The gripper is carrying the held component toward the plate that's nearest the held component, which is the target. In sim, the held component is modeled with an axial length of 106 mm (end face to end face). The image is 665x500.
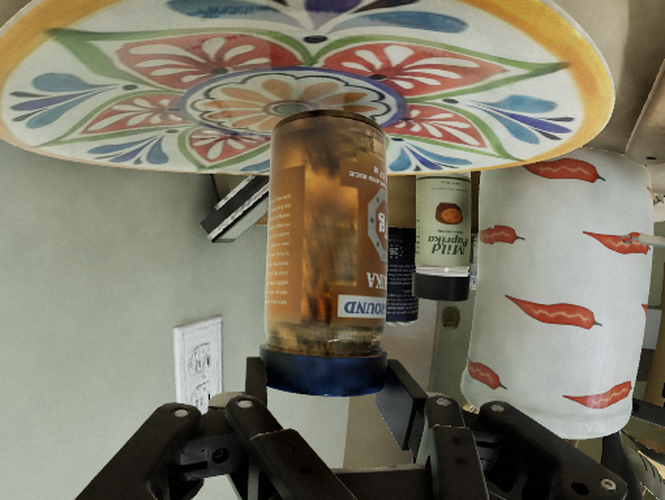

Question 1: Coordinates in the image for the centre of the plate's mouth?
x=293, y=125

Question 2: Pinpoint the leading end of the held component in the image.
x=328, y=133

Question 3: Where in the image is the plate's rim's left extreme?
x=97, y=139

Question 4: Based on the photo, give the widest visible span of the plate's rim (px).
449 px

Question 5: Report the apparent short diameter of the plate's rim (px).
147 px

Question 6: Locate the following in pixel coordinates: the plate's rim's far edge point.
x=299, y=163

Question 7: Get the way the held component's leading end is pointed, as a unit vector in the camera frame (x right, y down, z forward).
[0.05, -1.00, -0.03]

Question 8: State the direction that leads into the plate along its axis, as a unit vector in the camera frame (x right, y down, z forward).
[0.01, -0.98, -0.18]

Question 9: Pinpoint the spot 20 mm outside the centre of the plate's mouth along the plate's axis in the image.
x=293, y=166

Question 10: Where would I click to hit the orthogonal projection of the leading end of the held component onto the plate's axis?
x=293, y=137

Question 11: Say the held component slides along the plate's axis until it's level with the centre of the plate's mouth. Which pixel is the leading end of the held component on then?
x=328, y=120

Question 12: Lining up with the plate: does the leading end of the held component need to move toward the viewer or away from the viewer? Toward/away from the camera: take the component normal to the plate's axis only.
Away

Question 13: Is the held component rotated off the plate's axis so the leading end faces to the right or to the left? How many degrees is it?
Right, 1 degree

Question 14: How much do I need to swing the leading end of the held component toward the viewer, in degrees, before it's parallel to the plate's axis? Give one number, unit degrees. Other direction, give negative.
+9

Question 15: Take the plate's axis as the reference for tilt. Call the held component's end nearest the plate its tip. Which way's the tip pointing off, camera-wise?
Away from the camera.

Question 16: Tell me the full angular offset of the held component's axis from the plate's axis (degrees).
9 degrees
